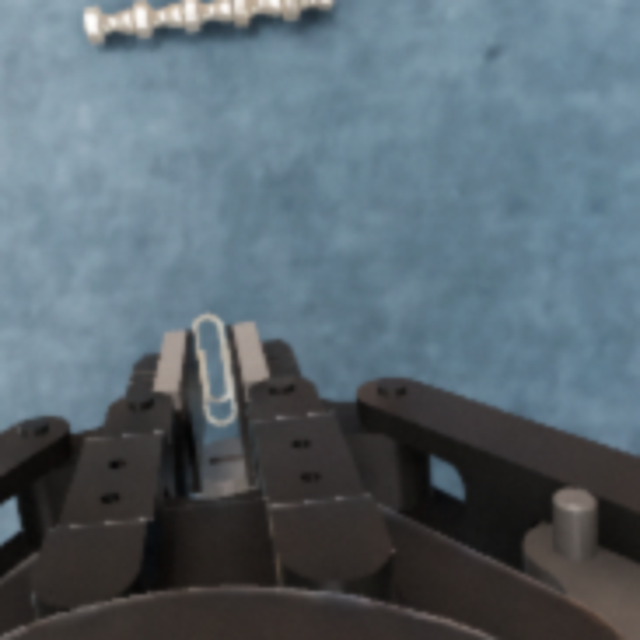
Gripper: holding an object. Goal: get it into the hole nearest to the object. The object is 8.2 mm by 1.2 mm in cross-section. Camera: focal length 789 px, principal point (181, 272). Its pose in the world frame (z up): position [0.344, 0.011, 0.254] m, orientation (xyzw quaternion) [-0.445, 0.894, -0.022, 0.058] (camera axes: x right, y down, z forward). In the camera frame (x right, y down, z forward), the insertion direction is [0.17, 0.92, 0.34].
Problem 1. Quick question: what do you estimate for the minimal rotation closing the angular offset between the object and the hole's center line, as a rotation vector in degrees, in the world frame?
[-3, -3, 2]
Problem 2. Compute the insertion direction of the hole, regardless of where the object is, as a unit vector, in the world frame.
[-0.79, 0.43, -0.44]
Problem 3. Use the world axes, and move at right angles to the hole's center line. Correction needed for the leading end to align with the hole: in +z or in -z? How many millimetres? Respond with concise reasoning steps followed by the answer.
Move right ≈ -0.1 mm, along [-0.45, -0.89, -0.05]
Move away from the camera ≈ -2.3 mm, along [0.41, -0.16, -0.90]
z: -0.1 × -0.05 + -2.3 × -0.9 = 2.1 mm
Answer: 2.1 mm +z
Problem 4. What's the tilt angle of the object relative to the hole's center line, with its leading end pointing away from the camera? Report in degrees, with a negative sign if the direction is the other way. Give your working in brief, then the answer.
If it were straight, the object would be seen about 59° from end-on
It's seen about 62° from end-on
Its rear end leans 62 - 59 = 3° away from the camera, so its leading end points toward the camera
Answer: -3
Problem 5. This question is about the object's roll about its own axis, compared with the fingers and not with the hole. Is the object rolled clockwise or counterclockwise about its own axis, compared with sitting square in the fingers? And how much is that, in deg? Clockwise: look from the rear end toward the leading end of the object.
Hard to tell from this view: somewhere between 31 degrees clockwise and 11 degrees counterclockwise. A closer look or another angle would help.
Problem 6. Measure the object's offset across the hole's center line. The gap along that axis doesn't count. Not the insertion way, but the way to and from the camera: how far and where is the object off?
2.3 mm too far from the camera
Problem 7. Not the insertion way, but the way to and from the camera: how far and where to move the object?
2.3 mm closer to the camera
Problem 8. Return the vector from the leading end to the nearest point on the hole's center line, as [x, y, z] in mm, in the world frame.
[-0.9, 0.5, 2.1]
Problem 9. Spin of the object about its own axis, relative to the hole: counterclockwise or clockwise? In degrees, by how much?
Can't tell exactly from this view: probably between 6 degrees clockwise and 36 degrees counterclockwise. A closer look or another angle would help.
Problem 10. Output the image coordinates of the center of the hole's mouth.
(228, 458)
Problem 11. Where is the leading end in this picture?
(222, 424)
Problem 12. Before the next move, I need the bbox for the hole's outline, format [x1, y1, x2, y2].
[208, 453, 248, 464]
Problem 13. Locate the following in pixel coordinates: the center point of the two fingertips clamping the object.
(215, 378)
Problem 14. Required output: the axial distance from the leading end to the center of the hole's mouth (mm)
8.1
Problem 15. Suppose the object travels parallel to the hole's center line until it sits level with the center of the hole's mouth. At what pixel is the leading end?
(227, 453)
